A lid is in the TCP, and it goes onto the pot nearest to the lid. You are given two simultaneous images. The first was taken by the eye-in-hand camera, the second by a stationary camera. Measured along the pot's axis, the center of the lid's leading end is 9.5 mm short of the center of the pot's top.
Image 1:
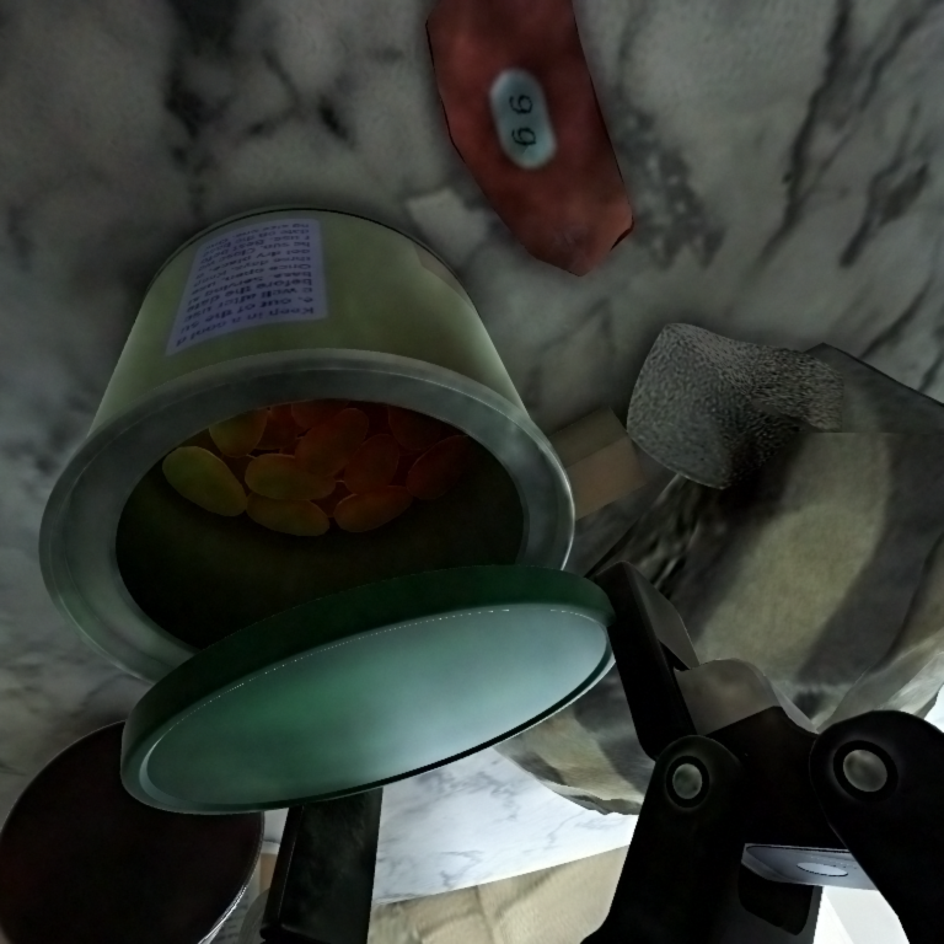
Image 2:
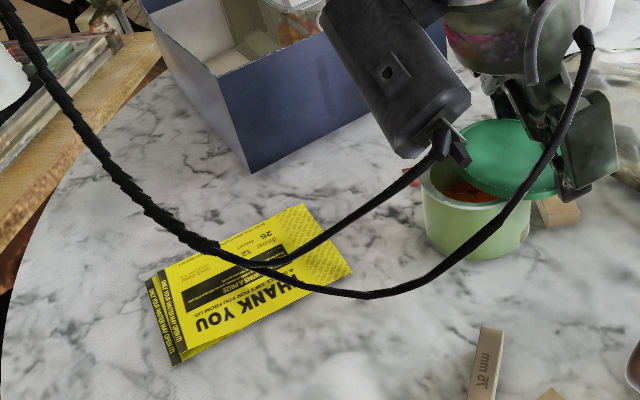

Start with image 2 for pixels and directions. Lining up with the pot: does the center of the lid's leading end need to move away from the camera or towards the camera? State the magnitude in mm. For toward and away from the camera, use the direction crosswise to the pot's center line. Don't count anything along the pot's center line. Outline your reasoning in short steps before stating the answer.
Image 2: leading end at (510, 159), pot at (475, 168)
Image 1: leading end at (393, 693), pot at (339, 578)
Let g be the gap along the axis, d the offset away from image 2's camera, and s the offset to the right in image 2
s ≈ 25.6 mm
In image 2 it looks 6.2 mm out along the axis: 0.76 g + 0.65 d - 0.03 s = 6.2
In image 1 it looks 8.2 mm across the axis (right is positive): 0.94 d + 0.34 s = 8.2
Solving: g = 9.6 mm, d = -0.5 mm
=> Away, 0.5 mm
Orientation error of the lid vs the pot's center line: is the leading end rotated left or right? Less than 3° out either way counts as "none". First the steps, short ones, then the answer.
Leading end at (510, 159)
10 mm back along its center line: (514, 148)
If it were straight, that would be at (511, 148)
The difference has a component of 2.6 px right
At about 1.45 px/mm, that's 2.6 / 1.45 = 1.8 mm
Its rear end leans asin(1.8 / 10) = 10° that way, so its leading end points left
=> Left
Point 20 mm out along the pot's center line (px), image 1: (348, 684)
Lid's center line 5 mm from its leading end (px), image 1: (399, 719)
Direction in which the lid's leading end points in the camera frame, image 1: [-0.29, -0.75, 0.59]
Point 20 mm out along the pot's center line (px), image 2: (475, 148)
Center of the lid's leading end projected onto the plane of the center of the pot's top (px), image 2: (510, 169)
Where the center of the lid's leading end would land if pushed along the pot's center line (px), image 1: (387, 650)
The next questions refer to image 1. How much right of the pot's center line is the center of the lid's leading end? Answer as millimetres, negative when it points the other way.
7.1
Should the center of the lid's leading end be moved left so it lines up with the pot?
Yes
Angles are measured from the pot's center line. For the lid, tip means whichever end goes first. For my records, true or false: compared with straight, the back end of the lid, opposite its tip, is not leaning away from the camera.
False
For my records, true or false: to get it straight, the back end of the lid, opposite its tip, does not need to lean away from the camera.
True
